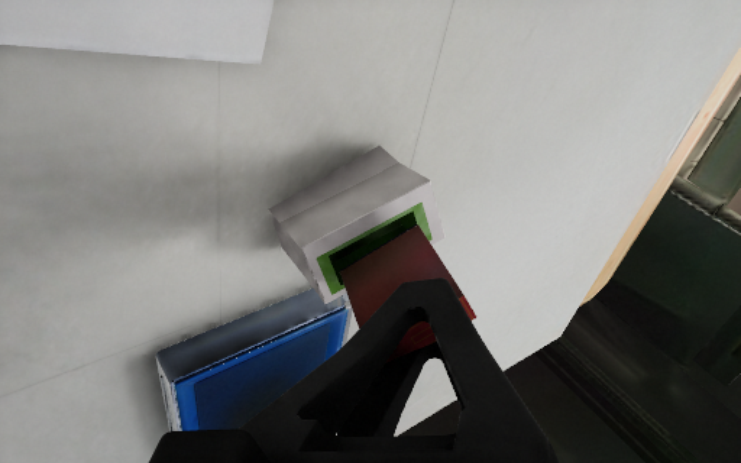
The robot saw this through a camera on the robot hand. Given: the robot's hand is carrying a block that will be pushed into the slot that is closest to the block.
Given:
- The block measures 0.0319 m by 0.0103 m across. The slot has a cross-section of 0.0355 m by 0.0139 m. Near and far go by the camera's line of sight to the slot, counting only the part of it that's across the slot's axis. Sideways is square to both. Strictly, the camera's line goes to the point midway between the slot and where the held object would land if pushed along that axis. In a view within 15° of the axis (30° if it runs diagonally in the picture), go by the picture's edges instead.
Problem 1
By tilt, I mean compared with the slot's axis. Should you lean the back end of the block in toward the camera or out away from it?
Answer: away
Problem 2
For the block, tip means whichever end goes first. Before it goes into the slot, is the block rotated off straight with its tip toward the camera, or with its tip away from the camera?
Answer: It's rotated with its tip away from the camera.
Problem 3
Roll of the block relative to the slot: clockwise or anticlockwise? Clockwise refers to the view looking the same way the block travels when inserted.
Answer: Anticlockwise
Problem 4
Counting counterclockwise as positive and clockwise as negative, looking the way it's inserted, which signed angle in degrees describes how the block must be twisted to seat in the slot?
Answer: -12°
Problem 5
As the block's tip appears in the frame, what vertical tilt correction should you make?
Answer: Tip tilted down
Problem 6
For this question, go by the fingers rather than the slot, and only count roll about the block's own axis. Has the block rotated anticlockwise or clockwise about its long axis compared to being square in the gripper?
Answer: Anticlockwise
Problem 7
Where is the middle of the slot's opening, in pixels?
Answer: (377, 248)
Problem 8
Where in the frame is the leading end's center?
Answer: (384, 256)
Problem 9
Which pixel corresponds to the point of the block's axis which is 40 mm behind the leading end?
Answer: (419, 328)
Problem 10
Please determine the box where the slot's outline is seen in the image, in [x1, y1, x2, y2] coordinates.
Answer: [328, 210, 422, 286]
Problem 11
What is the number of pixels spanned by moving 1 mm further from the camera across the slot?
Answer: 2.2
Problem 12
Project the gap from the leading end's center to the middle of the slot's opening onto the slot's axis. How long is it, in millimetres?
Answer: 7.4 mm
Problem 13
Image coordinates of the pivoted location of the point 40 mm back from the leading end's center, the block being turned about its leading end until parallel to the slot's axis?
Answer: (446, 312)
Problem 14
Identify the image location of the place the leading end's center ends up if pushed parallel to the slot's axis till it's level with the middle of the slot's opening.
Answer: (375, 248)
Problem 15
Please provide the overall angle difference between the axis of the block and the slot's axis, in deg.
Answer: 13°
